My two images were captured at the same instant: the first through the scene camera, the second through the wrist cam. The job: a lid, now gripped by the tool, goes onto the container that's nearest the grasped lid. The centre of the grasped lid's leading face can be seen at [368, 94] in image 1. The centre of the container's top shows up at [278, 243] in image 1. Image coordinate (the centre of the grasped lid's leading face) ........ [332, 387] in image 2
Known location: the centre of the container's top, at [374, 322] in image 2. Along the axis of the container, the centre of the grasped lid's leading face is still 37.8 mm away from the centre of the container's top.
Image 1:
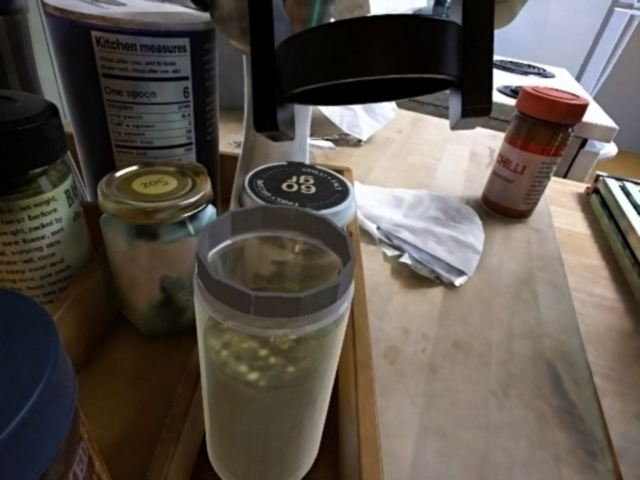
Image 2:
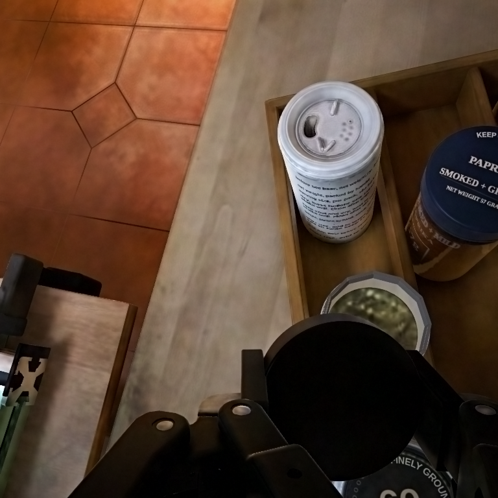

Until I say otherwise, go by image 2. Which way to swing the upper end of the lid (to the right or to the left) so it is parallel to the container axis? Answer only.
left
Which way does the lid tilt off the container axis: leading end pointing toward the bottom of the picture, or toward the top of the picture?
up
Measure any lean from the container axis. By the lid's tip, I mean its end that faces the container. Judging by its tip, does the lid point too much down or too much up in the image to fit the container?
up
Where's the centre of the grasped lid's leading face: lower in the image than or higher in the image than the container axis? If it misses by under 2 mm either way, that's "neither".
lower
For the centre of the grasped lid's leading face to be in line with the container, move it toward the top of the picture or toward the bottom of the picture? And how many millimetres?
26 mm up
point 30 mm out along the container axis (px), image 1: [286, 141]
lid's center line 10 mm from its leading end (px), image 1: [367, 55]
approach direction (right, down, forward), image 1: [-0.13, 0.82, 0.56]
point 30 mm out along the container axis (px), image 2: [379, 312]
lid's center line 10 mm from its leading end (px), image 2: [339, 399]
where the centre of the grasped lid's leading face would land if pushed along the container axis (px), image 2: [335, 386]
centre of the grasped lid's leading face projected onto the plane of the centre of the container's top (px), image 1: [346, 210]
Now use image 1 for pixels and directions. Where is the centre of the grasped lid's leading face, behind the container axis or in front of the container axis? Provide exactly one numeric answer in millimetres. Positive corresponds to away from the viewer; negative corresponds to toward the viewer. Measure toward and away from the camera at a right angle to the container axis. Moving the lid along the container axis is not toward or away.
24
